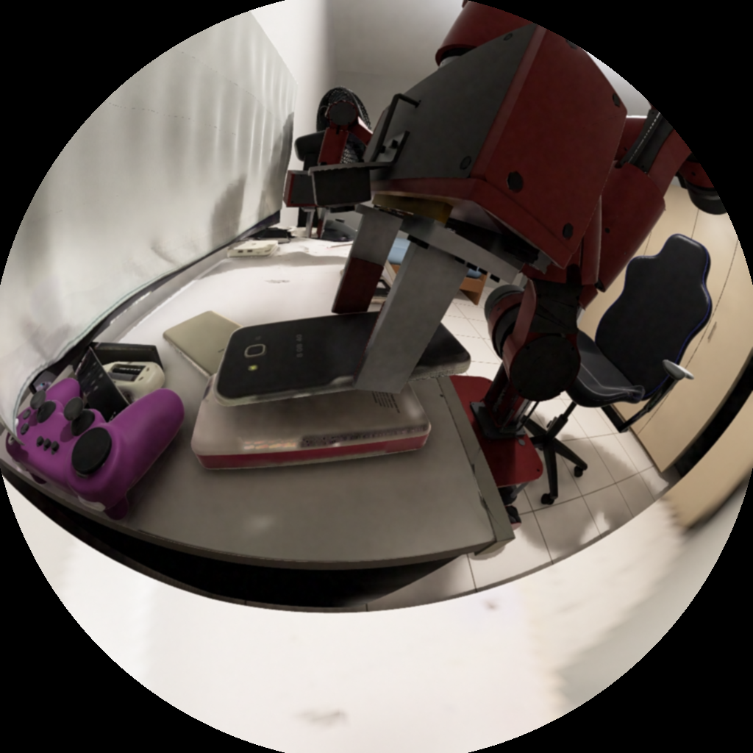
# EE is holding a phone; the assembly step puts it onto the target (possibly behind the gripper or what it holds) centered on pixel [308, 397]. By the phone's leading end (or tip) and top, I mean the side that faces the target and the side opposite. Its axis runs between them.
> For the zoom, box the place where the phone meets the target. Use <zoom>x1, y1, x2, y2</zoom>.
<zoom>100, 220, 570, 690</zoom>
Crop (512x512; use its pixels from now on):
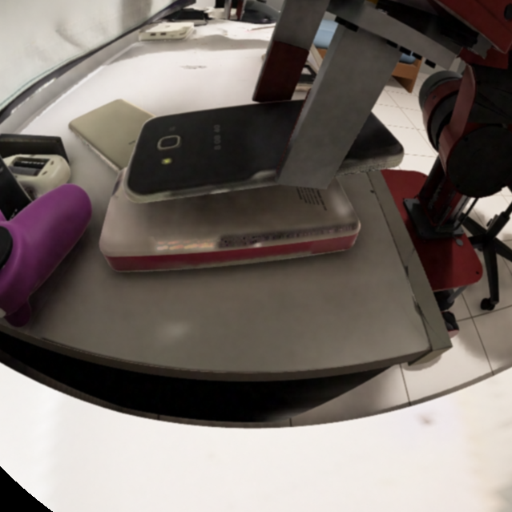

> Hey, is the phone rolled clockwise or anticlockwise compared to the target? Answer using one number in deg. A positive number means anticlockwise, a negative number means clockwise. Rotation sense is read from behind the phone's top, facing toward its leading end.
-1

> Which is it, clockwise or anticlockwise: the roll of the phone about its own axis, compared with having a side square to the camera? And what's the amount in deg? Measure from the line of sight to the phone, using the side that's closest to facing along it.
anticlockwise, 7°

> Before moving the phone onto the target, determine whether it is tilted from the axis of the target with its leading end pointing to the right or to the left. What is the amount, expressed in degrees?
right, 7°

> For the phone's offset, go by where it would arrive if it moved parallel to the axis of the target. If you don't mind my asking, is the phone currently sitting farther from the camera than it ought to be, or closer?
farther

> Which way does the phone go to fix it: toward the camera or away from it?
Toward the camera, 7 mm.
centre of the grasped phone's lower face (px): [261, 143]
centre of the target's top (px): [227, 193]
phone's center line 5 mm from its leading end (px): [261, 136]
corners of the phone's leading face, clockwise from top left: [147, 128], [356, 105], [408, 166], [122, 207]
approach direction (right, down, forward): [-0.15, 0.78, 0.61]
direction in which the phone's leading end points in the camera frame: [-0.04, 0.77, 0.63]
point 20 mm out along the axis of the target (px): [227, 166]
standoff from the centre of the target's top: 32 mm
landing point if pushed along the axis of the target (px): [258, 186]
